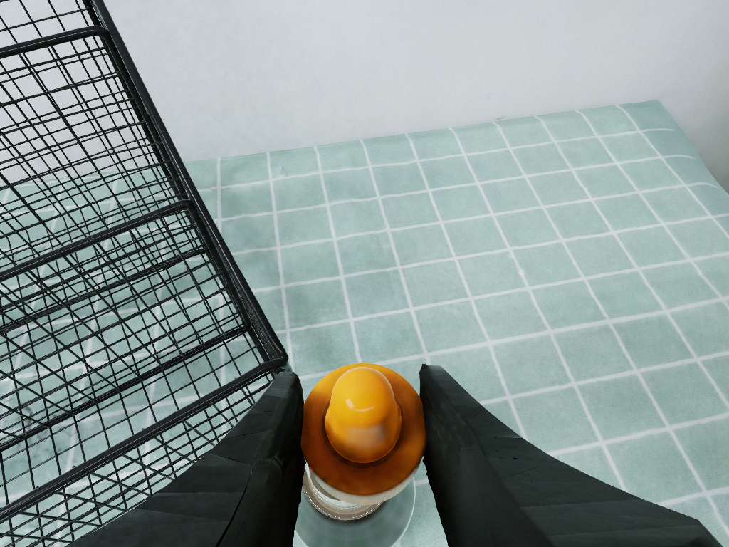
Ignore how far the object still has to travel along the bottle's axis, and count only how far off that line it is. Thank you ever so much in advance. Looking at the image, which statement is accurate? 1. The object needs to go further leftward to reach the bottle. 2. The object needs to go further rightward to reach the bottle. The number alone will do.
1
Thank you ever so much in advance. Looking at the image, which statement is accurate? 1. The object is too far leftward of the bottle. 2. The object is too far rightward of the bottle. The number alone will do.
2
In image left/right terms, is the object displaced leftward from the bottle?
No
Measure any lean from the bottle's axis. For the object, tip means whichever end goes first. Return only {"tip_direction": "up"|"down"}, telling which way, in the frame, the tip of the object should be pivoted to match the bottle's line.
{"tip_direction": "down"}
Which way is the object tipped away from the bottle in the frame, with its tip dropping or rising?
rising
